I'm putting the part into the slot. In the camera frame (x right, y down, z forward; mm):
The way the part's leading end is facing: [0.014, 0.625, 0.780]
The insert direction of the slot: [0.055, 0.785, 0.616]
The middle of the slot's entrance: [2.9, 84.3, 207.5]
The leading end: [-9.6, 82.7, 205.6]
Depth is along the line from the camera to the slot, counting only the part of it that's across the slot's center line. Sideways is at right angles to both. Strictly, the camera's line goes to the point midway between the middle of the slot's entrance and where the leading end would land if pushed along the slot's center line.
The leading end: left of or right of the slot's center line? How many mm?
12.3 mm left

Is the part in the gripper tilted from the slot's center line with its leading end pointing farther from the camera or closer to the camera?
Farther

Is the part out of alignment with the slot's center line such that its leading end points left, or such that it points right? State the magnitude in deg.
0.6 deg left
